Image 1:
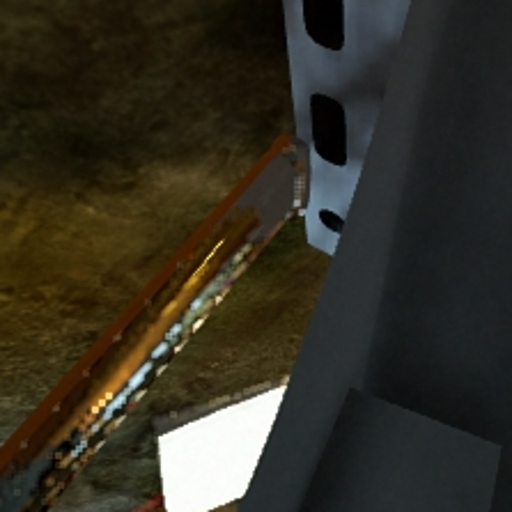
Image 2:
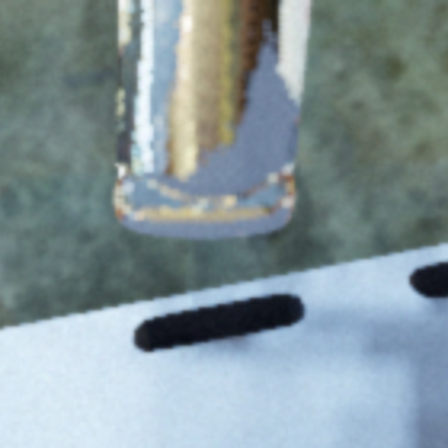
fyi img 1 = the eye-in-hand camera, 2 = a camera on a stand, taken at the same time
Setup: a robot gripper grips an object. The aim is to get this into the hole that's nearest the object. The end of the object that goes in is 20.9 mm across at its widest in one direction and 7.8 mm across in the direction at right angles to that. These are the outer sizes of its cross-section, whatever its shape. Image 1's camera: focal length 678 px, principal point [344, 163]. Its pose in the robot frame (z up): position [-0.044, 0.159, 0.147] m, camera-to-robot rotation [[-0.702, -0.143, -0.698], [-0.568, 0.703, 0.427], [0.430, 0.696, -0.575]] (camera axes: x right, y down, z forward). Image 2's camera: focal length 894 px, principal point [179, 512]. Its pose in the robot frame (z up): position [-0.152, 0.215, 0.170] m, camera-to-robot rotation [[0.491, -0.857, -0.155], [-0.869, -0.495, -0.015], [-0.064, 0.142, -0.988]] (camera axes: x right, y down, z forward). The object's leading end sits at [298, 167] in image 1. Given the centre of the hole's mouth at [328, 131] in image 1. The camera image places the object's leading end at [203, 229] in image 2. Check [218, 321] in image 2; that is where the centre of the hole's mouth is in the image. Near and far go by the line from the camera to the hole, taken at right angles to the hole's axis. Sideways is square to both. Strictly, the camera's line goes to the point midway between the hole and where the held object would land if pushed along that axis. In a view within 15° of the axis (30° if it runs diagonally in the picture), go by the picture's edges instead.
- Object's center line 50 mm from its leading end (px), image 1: [151, 339]
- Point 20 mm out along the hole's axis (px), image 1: [276, 191]
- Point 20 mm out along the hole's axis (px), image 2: [191, 165]
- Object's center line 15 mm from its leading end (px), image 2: [211, 99]
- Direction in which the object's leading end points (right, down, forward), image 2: [-0.03, 0.69, 0.72]
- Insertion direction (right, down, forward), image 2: [0.18, 0.75, 0.64]
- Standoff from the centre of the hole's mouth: 12 mm
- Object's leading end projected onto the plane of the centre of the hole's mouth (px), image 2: [219, 322]
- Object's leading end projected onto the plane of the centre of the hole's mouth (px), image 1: [329, 131]
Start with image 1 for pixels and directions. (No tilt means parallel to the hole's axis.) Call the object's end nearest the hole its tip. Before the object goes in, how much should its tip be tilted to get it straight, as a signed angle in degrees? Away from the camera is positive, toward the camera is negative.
-14°
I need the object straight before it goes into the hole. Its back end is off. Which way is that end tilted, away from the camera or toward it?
Toward the camera.
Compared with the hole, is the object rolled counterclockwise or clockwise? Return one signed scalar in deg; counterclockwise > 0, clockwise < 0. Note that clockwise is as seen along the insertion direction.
2
